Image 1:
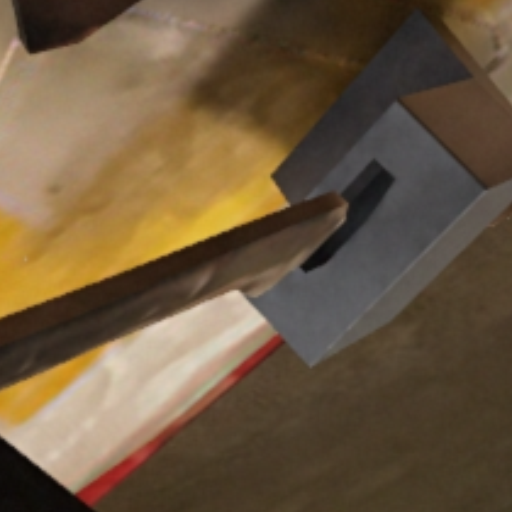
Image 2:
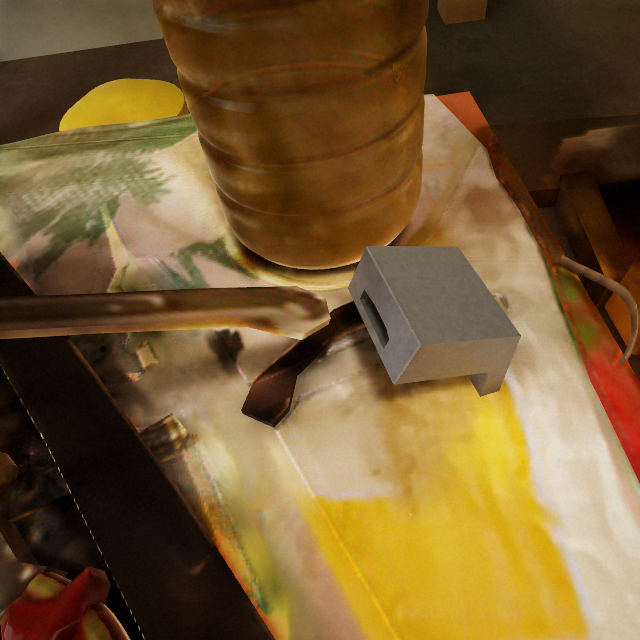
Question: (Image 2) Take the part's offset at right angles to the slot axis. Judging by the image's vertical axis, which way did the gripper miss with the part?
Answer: Up
